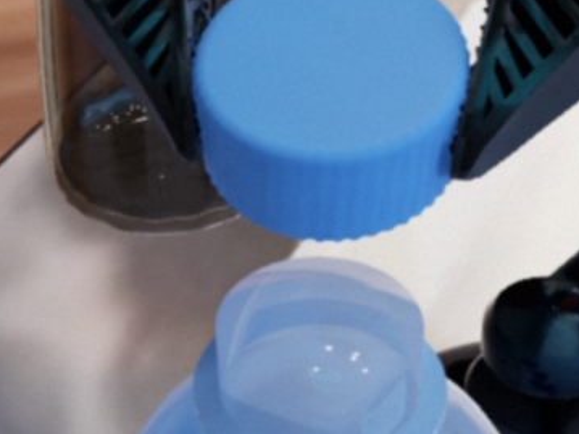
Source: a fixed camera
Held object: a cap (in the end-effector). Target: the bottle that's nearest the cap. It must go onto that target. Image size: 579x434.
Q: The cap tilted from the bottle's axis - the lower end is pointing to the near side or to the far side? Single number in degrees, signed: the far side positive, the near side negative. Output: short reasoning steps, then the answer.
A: If it were straight, the cap would be seen about 55° from end-on
It's seen about 40° from end-on
Its top leans 55 - 40 = 15° to the near side, so its lower end points to the far side
So: 15
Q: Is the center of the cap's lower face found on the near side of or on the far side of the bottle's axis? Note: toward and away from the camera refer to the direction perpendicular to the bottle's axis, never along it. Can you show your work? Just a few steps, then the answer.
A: Lower end at (331, 137), bottle at (318, 323)
Gap along the axis ≈ 21.6 mm
Pushed straight on, it lands at (329, 276)
Its miss has a component of 46.9 px to the far side
Scale that way ≈ 5.38 px/mm
Offset = 46.9 / 5.38 = 8.7 mm
So: Far side
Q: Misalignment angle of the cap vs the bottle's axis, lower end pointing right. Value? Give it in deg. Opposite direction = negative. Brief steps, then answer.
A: Lower end at (331, 137)
10 mm back along its center line: (329, 79)
If it were straight, that would be at (331, 64)
The difference has a component of 2.5 px left
At about 9.06 px/mm, that's 2.5 / 9.06 = 0.3 mm
Its top leans asin(0.3 / 10) = 2° that way, so its lower end points right
So: 2
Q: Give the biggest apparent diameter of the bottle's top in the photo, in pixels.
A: 209 px
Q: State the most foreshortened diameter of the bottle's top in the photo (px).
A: 141 px
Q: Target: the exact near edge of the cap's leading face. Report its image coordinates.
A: (331, 242)
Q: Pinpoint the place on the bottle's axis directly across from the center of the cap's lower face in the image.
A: (319, 182)
